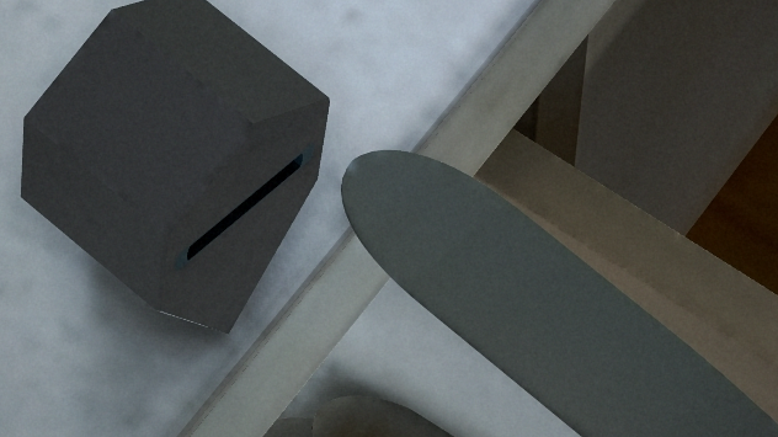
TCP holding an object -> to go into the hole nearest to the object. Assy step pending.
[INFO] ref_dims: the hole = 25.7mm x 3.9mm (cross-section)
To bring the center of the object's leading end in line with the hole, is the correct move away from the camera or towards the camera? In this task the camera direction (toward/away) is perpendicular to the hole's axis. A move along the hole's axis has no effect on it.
towards
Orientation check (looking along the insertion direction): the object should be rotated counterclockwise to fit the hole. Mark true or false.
False
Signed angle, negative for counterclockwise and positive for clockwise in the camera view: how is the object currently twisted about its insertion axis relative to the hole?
-2°
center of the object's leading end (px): (353, 161)
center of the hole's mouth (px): (245, 206)
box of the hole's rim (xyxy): [186, 151, 303, 262]
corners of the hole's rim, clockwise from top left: (187, 248), (303, 151), (301, 166), (186, 262)
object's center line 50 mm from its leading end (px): (598, 361)
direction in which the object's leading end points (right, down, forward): [-0.73, -0.60, 0.32]
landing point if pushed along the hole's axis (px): (325, 139)
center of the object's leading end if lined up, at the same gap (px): (273, 229)
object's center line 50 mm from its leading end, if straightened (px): (600, 358)
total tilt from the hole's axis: 1°
